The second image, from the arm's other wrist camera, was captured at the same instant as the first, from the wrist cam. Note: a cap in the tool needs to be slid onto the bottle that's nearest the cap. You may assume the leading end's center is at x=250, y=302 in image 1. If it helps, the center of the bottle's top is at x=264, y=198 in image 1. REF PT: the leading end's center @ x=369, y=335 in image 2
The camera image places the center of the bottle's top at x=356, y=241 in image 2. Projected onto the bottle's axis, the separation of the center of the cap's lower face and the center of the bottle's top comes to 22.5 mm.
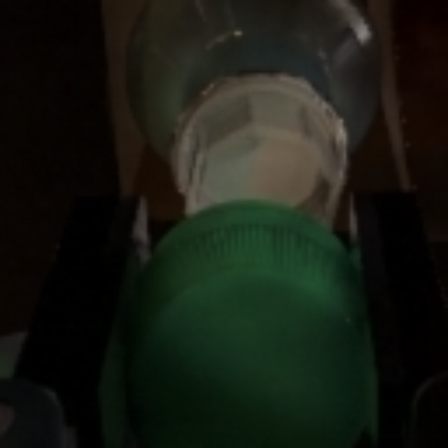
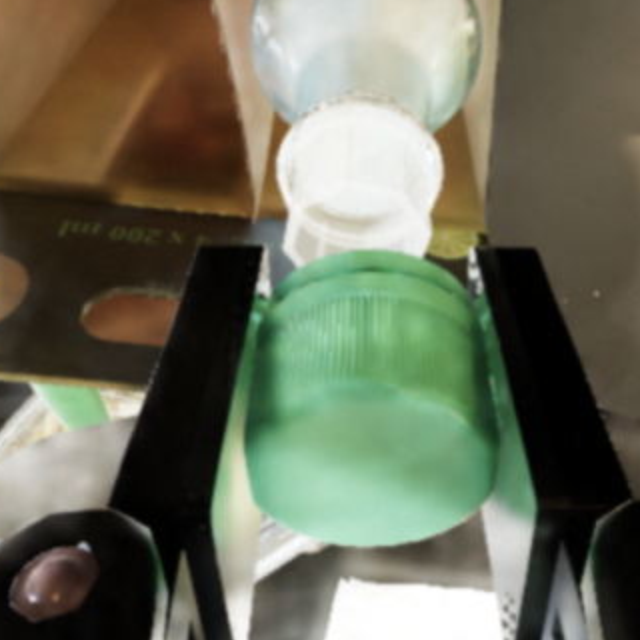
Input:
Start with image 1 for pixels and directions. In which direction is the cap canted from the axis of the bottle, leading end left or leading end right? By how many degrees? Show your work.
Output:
Leading end at x=250, y=302
10 mm back along its center line: x=249, y=345
If it were straight, that would be at x=251, y=344
The difference has a component of 2.3 px left
At about 9.71 px/mm, that's 2.3 / 9.71 = 0.2 mm
Its rear end leans asin(0.2 / 10) = 1° that way, so its leading end points right
So: right, 1 degree
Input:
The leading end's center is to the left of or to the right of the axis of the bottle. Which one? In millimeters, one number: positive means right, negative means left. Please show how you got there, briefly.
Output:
Leading end at x=250, y=302, bottle at x=264, y=198
Gap along the axis ≈ 22.5 mm
Pushed straight on, it lands at x=248, y=227
Its miss has a component of 17.2 px left
Scale that way ≈ 7.63 px/mm
Offset = 17.2 / 7.63 = 2.3 mm
So: -2.3
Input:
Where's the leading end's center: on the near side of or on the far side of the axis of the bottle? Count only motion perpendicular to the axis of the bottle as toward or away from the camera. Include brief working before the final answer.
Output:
Image 1: leading end at x=250, y=302, bottle at x=264, y=198
Image 2: leading end at x=369, y=335, bottle at x=356, y=241
Let g be the gap along the axis, d the offset away from image 1's camera, and s the offset to the right in image 1
s ≈ -2.3 mm
In image 1 it looks 11.5 mm out along the axis: 0.35 g + 0.94 d + 0.02 s = 11.5
In image 2 it looks 10.4 mm out along the axis: 0.6 g - 0.8 d + 0.05 s = 10.4
Solving: g = 22.7 mm, d = 3.8 mm
So: far side
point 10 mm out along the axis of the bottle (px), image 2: x=354, y=288
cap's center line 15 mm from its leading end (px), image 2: x=371, y=443
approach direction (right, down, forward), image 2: [0.00, -0.62, 0.79]
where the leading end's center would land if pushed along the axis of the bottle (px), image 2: x=372, y=218
